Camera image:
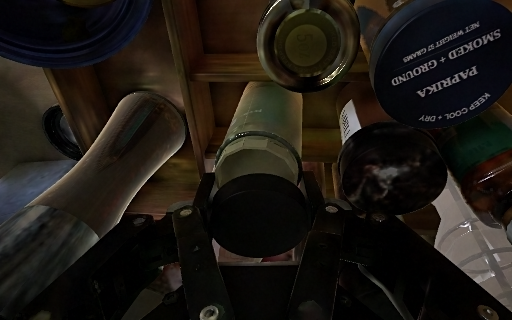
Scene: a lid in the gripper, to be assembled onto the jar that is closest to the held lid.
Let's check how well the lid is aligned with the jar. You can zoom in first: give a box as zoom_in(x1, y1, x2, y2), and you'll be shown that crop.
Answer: zoom_in(160, 100, 350, 290)
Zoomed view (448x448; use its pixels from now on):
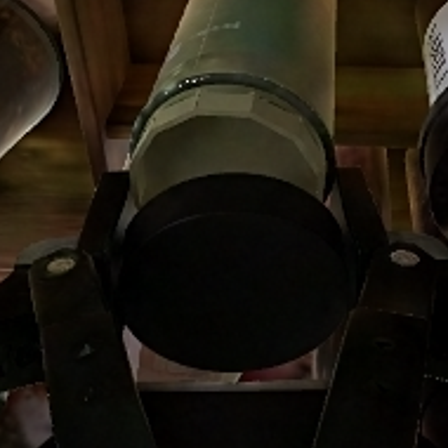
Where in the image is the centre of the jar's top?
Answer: [225, 191]
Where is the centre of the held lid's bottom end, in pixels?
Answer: [233, 259]
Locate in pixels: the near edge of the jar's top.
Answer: [240, 109]
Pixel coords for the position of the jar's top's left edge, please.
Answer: [128, 172]
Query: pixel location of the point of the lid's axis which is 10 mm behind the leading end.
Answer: [233, 293]
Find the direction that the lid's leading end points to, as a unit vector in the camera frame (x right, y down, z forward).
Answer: [-0.01, -0.59, 0.81]
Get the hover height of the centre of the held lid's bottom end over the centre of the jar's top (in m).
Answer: 0.008 m
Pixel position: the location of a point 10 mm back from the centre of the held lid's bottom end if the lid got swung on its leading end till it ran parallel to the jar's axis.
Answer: [227, 293]
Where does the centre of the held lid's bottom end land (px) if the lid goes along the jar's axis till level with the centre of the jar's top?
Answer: [237, 236]
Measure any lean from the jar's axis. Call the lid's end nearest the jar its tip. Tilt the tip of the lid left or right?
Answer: Right
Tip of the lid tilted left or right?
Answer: Left
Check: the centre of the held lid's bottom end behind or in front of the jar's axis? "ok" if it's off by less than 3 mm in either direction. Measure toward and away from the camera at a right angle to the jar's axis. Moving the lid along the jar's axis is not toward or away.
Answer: Behind
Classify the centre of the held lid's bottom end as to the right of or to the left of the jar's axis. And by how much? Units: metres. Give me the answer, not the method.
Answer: Right, 0.004 m
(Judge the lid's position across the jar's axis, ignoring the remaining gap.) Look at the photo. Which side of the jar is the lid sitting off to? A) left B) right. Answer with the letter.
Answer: B
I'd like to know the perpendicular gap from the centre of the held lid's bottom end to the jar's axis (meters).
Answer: 0.013 m
